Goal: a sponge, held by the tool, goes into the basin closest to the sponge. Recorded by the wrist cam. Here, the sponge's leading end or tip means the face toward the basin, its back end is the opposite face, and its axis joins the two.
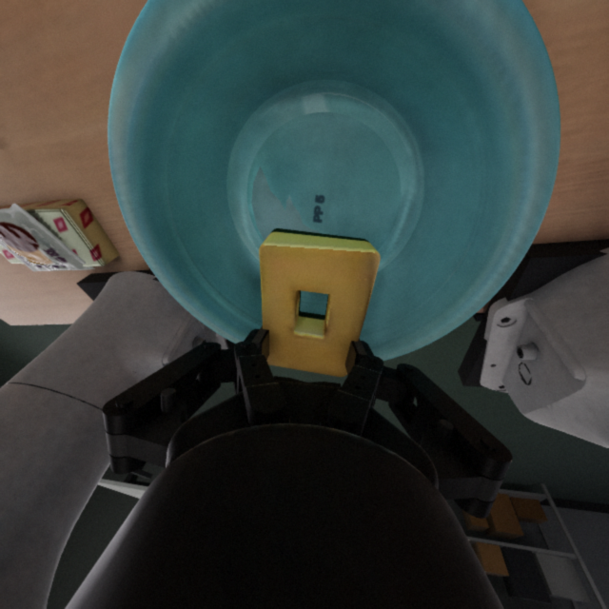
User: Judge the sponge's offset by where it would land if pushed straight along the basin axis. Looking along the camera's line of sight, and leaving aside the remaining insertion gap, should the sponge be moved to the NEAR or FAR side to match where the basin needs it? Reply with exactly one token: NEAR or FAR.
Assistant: NEAR
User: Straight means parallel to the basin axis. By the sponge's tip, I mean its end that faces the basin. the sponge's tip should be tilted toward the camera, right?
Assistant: yes
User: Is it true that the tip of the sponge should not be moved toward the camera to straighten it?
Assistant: No
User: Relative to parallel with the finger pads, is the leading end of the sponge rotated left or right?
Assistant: Right
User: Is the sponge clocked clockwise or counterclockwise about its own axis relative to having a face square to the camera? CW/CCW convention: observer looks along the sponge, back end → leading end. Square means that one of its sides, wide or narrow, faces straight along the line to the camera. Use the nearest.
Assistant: Counterclockwise
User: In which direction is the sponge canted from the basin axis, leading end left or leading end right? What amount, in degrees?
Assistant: Left, 0.1°
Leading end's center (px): (314, 298)
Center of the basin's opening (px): (309, 251)
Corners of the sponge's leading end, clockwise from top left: (271, 227), (373, 238), (346, 351), (272, 341)
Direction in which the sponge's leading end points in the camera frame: [0.12, -0.55, 0.83]
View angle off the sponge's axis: 32.0°
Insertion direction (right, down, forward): [0.15, -0.66, 0.74]
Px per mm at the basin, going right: 1.5
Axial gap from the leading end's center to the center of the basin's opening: 0.9 cm
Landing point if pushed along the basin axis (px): (315, 291)
